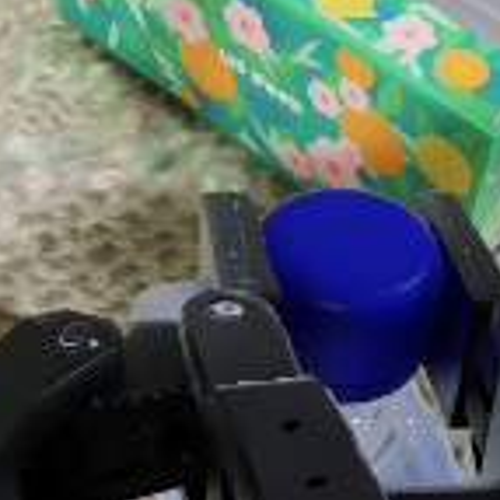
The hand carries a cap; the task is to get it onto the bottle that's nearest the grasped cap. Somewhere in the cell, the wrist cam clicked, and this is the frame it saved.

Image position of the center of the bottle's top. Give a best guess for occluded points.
(338, 373)

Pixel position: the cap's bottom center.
(334, 336)

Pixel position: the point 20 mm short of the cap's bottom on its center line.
(349, 240)

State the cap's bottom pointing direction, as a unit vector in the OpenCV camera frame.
[0.02, 0.72, 0.69]

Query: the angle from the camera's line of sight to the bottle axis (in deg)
29.4 deg

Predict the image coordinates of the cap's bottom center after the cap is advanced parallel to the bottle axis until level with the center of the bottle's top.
(327, 371)

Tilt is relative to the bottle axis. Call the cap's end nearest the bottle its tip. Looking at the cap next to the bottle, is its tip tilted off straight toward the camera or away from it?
Its tip is tilted off toward the camera.

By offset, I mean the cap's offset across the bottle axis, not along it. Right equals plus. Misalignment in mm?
-1.9 mm

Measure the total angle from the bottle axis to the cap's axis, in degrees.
14.0 deg
